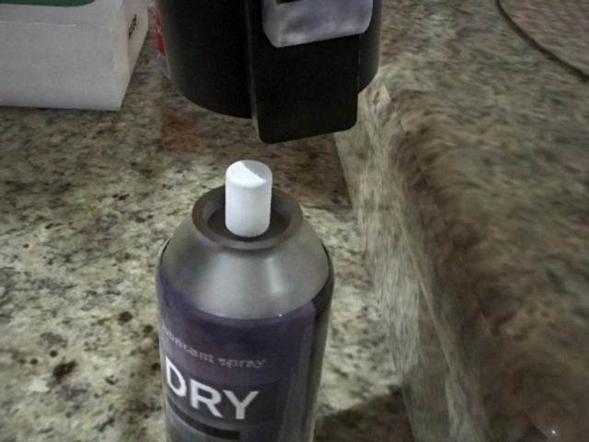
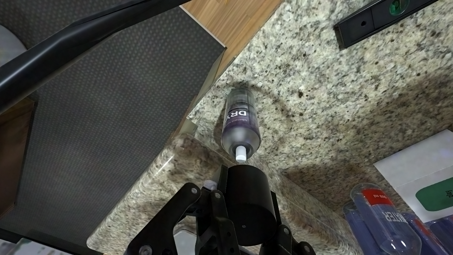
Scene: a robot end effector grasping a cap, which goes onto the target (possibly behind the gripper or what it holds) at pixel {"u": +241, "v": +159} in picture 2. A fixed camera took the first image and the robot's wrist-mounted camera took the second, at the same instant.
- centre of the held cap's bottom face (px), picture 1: [273, 58]
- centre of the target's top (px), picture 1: [249, 170]
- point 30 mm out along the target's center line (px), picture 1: [253, 61]
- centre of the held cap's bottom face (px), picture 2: [243, 184]
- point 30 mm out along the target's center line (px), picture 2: [241, 180]
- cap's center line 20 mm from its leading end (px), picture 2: [243, 200]
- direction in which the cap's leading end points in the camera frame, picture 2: [0.07, -0.42, 0.91]
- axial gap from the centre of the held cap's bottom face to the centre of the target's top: 0.0270 m
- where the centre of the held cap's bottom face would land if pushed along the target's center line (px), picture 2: [243, 165]
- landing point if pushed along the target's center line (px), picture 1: [268, 153]

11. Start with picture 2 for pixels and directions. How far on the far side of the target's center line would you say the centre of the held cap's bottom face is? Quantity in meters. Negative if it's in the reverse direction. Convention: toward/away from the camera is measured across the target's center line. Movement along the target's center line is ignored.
0.0097

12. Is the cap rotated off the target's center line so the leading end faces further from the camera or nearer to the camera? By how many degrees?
9° further

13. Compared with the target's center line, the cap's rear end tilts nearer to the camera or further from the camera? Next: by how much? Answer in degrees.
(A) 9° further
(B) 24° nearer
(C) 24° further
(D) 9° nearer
D

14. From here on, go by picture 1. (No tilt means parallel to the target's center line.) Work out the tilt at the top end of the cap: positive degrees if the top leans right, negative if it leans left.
-6°

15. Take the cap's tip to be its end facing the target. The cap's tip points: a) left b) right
b
